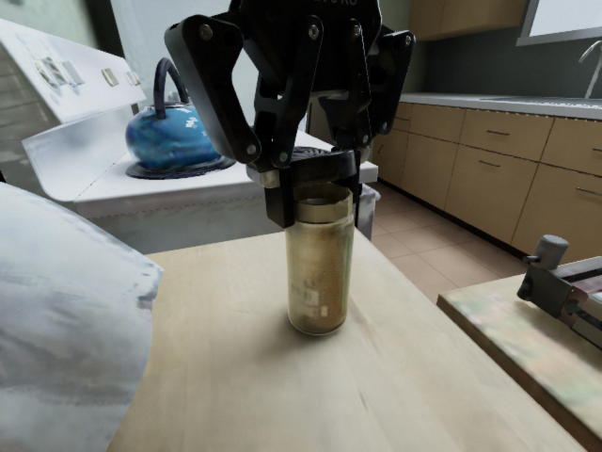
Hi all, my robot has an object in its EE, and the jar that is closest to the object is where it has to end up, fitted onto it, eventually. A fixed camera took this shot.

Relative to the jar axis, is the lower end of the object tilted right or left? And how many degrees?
right, 9.8°

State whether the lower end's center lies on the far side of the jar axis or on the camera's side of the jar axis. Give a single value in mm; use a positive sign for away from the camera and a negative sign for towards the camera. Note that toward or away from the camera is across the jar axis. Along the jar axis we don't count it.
-0.8

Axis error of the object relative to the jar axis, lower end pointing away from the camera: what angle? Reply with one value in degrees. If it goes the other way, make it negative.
-11.1

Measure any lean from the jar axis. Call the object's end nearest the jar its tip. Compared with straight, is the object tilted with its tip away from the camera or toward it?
It's tilted with its tip toward the camera.

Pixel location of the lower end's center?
(317, 180)

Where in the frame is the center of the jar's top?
(318, 192)

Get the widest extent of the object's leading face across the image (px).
78 px

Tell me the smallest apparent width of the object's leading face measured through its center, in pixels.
10 px

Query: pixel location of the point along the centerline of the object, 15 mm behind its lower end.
(313, 156)

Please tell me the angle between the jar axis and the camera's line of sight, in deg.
69.7°

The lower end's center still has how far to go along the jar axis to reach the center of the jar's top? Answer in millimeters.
8.0 mm

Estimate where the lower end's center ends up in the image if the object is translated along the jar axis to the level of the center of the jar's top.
(317, 192)

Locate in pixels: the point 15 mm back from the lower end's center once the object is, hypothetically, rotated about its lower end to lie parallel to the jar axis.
(317, 157)

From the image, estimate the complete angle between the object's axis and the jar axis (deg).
14.8°
